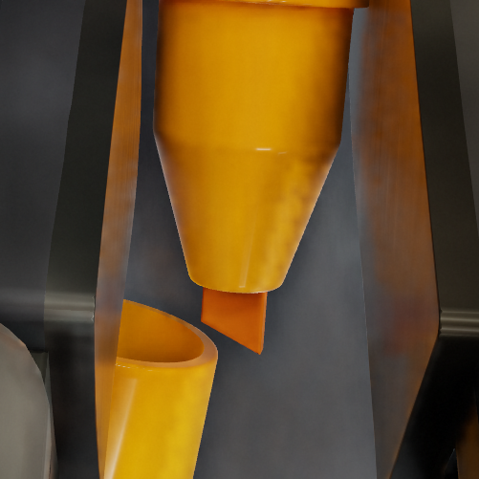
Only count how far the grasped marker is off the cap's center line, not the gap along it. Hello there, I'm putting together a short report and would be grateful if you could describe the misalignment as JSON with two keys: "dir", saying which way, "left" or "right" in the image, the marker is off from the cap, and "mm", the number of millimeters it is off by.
{"dir": "right", "mm": 9.2}
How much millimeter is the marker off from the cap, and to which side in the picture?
9.2 mm to the right
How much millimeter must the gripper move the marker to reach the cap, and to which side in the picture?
9.2 mm to the left
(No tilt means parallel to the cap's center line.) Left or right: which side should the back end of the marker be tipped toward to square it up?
Right
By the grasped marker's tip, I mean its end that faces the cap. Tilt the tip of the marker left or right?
Left
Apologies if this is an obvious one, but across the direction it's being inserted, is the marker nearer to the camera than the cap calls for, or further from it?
nearer
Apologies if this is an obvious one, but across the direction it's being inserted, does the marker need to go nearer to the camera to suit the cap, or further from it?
further
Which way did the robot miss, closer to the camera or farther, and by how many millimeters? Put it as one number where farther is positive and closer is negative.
-2.5 mm
